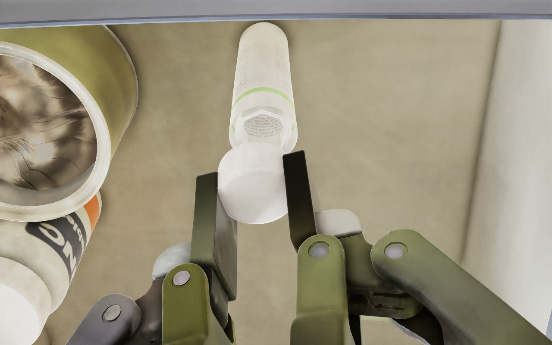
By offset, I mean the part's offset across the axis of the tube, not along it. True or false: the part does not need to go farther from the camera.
True
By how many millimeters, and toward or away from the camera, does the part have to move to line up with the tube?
6 mm toward the camera.
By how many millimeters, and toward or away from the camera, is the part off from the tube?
6 mm away from the camera.
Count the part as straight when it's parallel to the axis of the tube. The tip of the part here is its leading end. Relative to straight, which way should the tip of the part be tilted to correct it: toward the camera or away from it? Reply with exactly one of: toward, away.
away
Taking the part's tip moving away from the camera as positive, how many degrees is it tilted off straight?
-5°
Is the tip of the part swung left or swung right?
It's swung left.
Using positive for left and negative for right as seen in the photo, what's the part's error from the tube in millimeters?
+2 mm
